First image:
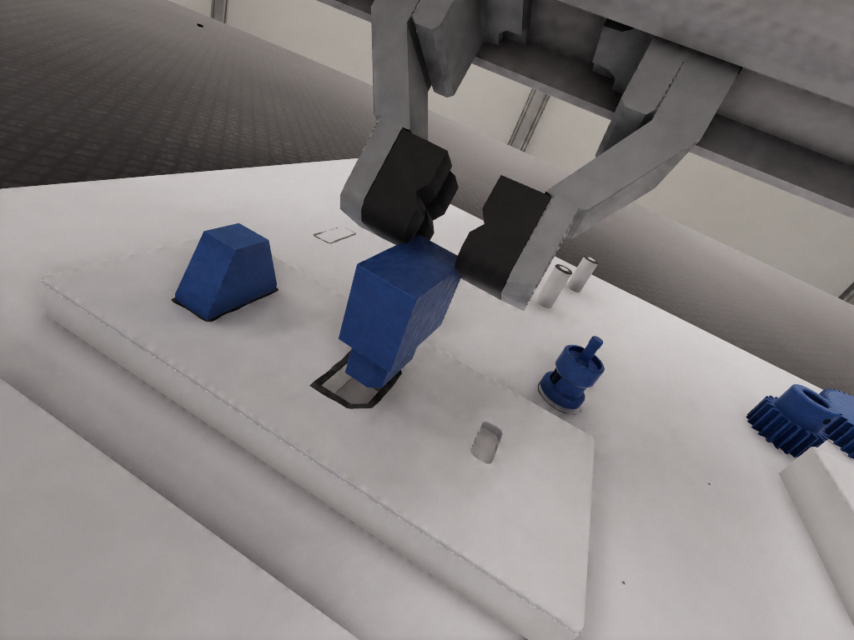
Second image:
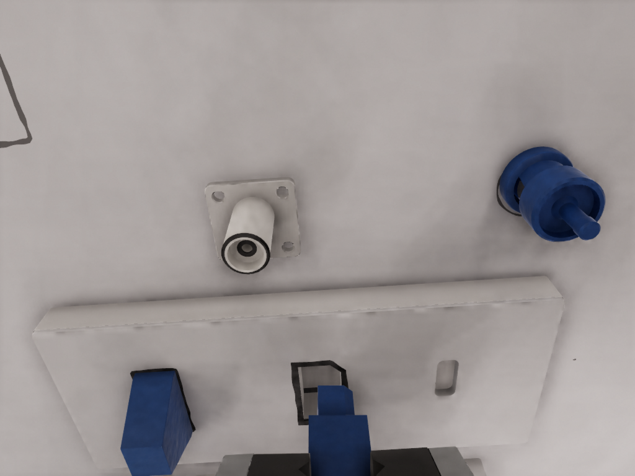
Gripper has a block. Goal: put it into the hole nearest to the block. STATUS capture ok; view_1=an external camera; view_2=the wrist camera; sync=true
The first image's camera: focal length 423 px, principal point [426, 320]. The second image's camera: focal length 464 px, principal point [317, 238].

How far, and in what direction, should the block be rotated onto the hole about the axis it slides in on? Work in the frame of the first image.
4 degrees counterclockwise
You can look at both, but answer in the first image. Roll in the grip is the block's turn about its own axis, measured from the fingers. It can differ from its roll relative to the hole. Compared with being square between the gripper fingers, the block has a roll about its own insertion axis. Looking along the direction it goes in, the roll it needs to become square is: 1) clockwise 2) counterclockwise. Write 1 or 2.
2
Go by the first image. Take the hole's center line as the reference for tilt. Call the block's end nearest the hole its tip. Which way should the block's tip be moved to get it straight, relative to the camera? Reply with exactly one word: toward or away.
toward
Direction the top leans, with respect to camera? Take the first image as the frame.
Toward the camera.
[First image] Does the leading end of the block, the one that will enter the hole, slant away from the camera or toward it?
away
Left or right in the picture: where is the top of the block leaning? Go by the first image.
Left
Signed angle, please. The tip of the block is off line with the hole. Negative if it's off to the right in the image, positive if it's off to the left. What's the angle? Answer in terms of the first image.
-2°
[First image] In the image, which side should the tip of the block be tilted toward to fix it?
Left
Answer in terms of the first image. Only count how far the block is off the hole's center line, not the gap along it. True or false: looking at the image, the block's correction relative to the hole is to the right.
False
